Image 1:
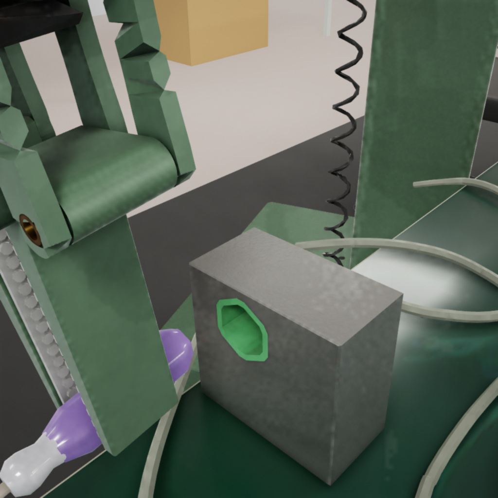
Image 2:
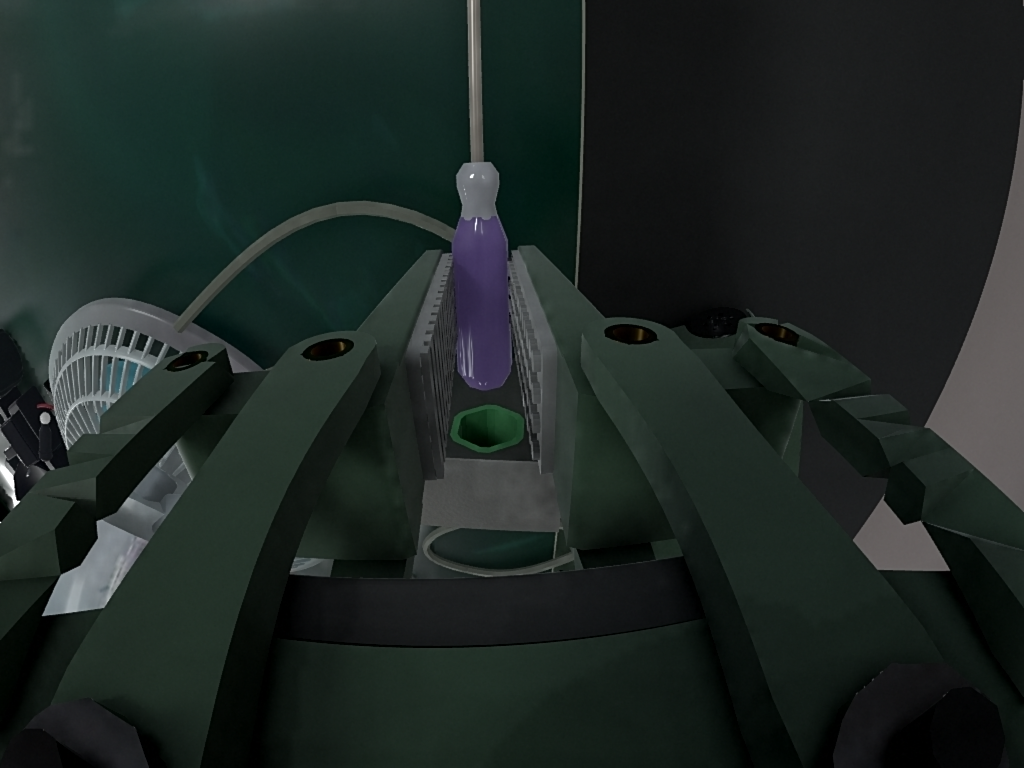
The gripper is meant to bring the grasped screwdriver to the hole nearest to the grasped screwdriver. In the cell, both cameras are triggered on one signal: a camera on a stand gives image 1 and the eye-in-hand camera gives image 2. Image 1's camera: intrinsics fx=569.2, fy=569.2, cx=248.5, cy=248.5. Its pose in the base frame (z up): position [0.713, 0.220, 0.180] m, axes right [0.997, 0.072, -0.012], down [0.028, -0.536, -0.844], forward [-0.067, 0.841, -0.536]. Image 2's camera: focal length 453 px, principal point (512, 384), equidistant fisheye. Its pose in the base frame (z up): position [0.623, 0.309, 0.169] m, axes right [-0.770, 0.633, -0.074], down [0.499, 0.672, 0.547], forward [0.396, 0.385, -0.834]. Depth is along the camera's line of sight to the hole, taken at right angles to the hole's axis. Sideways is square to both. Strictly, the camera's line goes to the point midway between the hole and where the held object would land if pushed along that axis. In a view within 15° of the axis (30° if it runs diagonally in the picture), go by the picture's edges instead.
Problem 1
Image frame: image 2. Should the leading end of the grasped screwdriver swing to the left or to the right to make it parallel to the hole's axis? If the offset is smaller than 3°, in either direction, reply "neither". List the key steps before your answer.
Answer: Leading end at (486, 382)
50 mm back along its center line: (478, 208)
If it were straight, that would be at (481, 211)
The difference has a component of 2.6 px to the left
At about 3.97 px/mm, that's 2.6 / 3.97 = 0.7 mm
Its back end leans asin(0.7 / 50) = 1° that way, so its leading end points to the right
Final answer: neither
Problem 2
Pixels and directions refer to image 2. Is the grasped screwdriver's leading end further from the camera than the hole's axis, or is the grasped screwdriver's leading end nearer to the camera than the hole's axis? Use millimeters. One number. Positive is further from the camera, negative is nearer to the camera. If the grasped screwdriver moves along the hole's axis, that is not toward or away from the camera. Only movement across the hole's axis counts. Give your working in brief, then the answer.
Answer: Image 2: leading end at (486, 382), hole at (487, 427)
Image 1: leading end at (182, 341), hole at (241, 330)
Let g be the gap along the axis, d the offset away from image 2's camera, and s the offset to the right in image 2
s ≈ 0.0 mm
In image 2 it looks 13.1 mm out along the axis: 0.78 g + 0.63 d = 13.1
In image 1 it looks -7.8 mm across the axis (down is positive): 0.74 d - 0.67 s = -7.8
Solving: g = 25.3 mm, d = -10.5 mm
Final answer: -10.5
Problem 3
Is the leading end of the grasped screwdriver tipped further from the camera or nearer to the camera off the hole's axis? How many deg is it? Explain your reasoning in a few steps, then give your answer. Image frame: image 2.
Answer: If it were straight, the grasped screwdriver would be seen about 57° from end-on
It's seen about 65° from end-on
Its back end leans 65 - 57 = 8° further from the camera, so its leading end points nearer to the camera
Final answer: Nearer, 8°
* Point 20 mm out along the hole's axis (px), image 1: (199, 359)
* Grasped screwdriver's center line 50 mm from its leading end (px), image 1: (47, 453)
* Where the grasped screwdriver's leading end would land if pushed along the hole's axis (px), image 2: (488, 447)
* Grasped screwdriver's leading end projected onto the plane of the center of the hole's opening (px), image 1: (237, 305)
